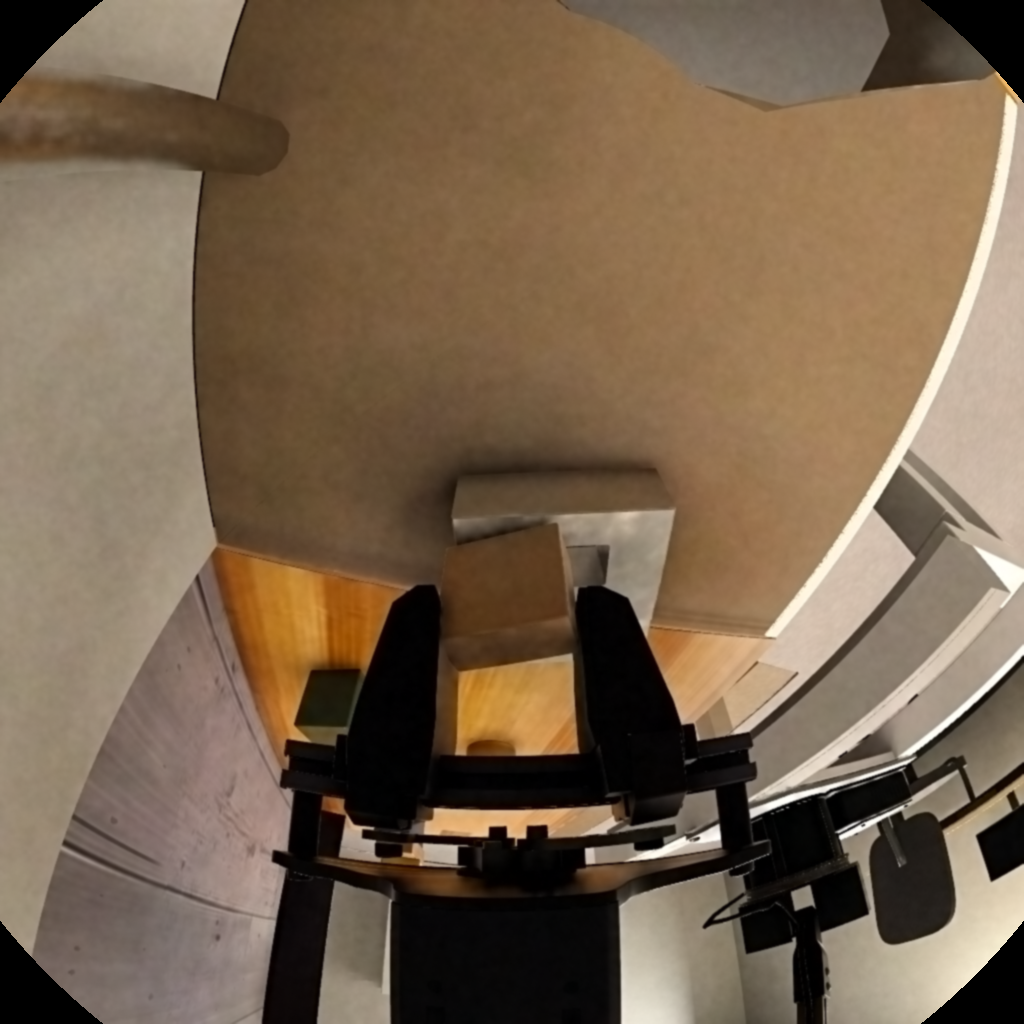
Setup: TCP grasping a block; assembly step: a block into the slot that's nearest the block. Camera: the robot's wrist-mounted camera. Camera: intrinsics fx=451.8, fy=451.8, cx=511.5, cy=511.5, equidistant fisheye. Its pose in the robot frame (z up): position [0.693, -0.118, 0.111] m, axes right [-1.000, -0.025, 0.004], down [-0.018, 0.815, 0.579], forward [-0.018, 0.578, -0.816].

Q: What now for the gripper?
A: Tilt the block's tail end 4° toward the viewer, pivoting on its leading end. Twist it 15° clockwise, as seen from its tail end. Move the block 11.4 mm to the right and 7.9 mm away from the viewer. Then guide it straight in.
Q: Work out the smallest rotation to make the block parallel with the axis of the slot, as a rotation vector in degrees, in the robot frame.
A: [4, 0, 0]
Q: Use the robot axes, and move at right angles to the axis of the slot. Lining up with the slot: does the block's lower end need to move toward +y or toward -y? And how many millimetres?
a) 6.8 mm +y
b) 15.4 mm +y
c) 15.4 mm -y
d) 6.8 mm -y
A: a
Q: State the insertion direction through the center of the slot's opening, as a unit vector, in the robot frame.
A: [0.00, 0.00, -1.00]
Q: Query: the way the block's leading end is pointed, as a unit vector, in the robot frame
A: [0.00, -0.08, -1.00]
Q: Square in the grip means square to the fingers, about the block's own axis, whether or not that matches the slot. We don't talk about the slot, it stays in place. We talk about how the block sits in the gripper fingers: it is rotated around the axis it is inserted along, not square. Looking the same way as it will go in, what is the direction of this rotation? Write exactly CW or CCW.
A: CCW
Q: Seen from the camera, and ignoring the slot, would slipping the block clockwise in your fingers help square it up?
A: Yes
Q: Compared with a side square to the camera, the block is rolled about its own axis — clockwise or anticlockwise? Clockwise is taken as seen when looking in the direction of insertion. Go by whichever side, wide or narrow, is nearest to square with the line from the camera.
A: anticlockwise
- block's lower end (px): (508, 553)
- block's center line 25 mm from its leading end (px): (508, 633)
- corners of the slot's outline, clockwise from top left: (494, 549), (610, 544), (605, 585), (498, 590)
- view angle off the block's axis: 45°
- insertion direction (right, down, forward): [0.00, -0.58, 0.82]
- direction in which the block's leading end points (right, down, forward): [0.00, -0.64, 0.77]
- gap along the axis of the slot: 1.8 mm
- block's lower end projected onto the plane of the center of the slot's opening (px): (508, 548)
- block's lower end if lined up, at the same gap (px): (553, 573)
